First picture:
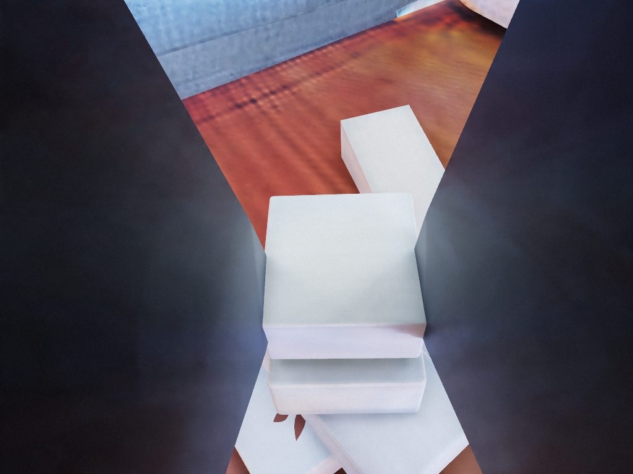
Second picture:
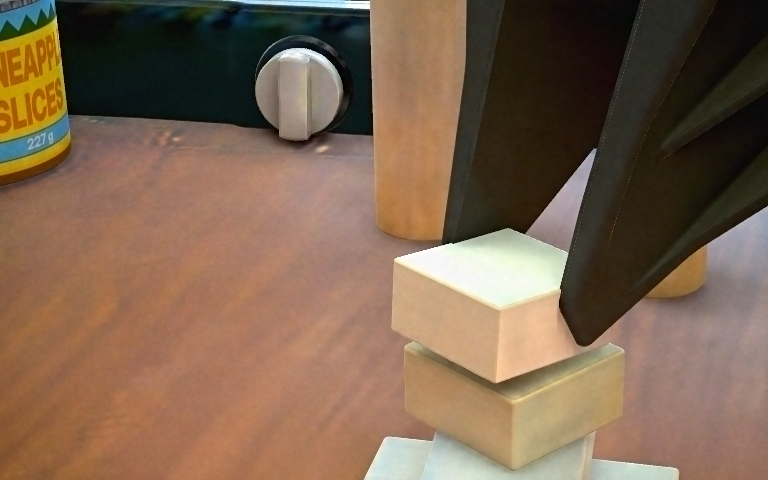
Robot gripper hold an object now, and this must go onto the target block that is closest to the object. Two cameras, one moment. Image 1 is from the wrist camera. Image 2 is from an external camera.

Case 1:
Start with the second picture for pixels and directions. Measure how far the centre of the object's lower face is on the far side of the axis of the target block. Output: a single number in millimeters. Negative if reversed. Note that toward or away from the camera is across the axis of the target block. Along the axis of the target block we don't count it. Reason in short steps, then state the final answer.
The second picture: leading end at (499,337), target block at (514,346)
The first picture: leading end at (342,292), target block at (344,317)
Let g be the gap along the axis, d the offset away from the second picture's camera, and s the offset to the right in the second picture
s ≈ -2.8 mm
In the second picture it looks 1.8 mm out along the axis: 0.89 g + 0.46 d = 1.8
In the first picture it looks 5.2 mm out along the axis: 0.52 g - 0.6 d - 0.61 s = 5.2
Solving: g = 3.5 mm, d = -2.8 mm
Answer: -2.8
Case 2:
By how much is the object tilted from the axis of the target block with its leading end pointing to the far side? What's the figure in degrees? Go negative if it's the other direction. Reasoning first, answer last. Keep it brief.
Leading end at (499,337)
10 mm back along its center line: (502,288)
If it were straight, that would be at (499,288)
The difference has a component of 1.1 px to the far side
At about 2.29 px/mm, that's 1.1 / 2.29 = 0.5 mm
Its rear end leans asin(0.5 / 10) = 3° that way, so its leading end points to the near side
Answer: -3
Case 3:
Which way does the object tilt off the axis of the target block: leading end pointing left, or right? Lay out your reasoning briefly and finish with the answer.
Leading end at (499,337)
10 mm back along its center line: (502,288)
If it were straight, that would be at (499,288)
The difference has a component of 3.0 px right
At about 5.42 px/mm, that's 3.0 / 5.42 = 0.6 mm
Its rear end leans asin(0.6 / 10) = 3° that way, so its leading end points left
Answer: Left
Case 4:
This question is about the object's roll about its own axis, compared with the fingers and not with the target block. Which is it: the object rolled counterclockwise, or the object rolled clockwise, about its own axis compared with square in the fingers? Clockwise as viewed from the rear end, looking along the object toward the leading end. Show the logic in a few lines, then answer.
Across its leading end, its midline runs from (440,356) to (555,319)
Square in the fingers, that would run from (442,357) to (553,318)
So it's rolled about 2° clockwise
Answer: Clockwise
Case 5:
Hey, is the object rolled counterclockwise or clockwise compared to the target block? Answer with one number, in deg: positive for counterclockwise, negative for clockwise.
-1
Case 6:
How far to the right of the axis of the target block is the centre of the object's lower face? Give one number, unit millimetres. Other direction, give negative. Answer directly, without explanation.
-2.8
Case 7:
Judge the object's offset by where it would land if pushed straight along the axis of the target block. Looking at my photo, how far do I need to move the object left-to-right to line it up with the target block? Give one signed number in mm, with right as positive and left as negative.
+2.8 mm
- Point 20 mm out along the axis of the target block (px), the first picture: (342,258)
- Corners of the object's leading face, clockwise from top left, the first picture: (278,237), (406,234), (420,358), (268,360)
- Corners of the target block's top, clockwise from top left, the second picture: (400,345), (513,298), (629,348), (515,402)
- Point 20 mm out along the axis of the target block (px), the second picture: (515,250)
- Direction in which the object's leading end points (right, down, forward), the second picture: [-0.03, 0.94, 0.35]
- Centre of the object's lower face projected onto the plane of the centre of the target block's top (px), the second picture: (499,353)
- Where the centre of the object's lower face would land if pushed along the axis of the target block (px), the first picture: (343,301)
